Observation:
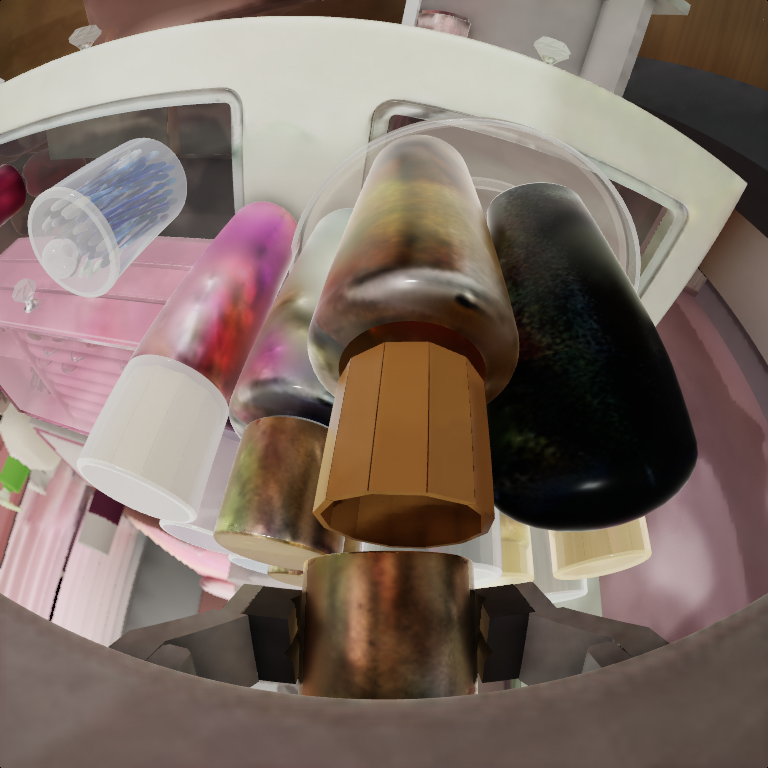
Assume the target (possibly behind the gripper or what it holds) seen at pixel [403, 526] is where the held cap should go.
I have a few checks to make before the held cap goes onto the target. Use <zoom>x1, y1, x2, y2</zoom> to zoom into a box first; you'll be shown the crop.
<zoom>230, 388, 610, 768</zoom>
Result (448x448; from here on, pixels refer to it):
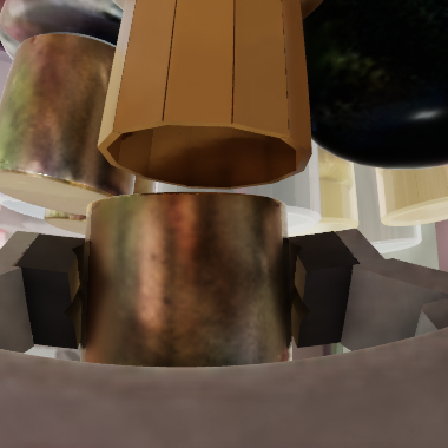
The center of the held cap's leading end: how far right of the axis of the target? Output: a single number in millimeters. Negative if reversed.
-2.6
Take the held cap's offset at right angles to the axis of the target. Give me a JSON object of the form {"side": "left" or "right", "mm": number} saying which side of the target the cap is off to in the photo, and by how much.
{"side": "left", "mm": 2.6}
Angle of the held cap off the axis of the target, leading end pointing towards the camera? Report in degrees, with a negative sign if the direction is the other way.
1
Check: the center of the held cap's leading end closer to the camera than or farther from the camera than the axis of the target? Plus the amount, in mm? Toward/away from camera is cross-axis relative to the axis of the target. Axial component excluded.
Farther, 21.9 mm
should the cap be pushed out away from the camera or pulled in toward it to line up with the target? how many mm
pulled in toward the camera, 21.9 mm
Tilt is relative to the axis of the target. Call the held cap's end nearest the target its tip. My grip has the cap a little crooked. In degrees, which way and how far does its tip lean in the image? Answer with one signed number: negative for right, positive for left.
4°
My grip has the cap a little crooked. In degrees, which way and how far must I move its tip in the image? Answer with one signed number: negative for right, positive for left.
-4°
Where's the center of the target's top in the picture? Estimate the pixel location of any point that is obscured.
[204, 163]
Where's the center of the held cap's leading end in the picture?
[186, 212]
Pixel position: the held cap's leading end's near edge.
[186, 191]
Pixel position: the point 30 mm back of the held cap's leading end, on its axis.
[187, 356]
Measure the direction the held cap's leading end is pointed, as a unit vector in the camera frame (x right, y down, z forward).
[0.00, -0.78, 0.62]
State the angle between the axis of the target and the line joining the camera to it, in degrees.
72 degrees
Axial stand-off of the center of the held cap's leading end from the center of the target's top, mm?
4.0 mm
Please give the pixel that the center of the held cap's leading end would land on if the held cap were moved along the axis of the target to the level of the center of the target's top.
[188, 194]
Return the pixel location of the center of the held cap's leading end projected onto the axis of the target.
[203, 186]
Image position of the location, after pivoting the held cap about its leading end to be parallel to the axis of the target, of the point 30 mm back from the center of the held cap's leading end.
[175, 356]
